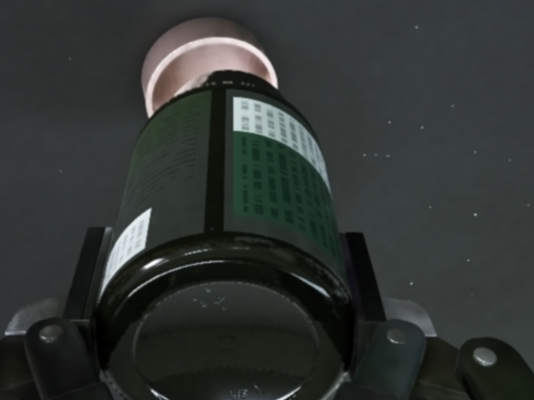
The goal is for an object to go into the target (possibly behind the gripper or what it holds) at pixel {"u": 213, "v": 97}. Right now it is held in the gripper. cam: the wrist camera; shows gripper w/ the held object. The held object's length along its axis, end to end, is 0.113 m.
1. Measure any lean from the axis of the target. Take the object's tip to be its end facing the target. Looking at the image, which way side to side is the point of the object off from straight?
Right

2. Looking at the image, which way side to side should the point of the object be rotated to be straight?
Left

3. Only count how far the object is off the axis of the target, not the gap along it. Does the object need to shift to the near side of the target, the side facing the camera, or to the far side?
far

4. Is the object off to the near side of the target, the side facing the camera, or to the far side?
near

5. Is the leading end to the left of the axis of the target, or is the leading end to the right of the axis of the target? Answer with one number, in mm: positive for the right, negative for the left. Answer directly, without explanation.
1.4

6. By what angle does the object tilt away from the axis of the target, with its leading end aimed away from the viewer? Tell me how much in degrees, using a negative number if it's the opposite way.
10

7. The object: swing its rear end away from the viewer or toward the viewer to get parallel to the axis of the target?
Away
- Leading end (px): (228, 129)
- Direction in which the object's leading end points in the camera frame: [-0.03, -0.52, 0.85]
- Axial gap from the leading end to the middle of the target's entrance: 27.9 mm
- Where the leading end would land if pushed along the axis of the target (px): (214, 89)
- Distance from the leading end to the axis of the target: 3.7 mm
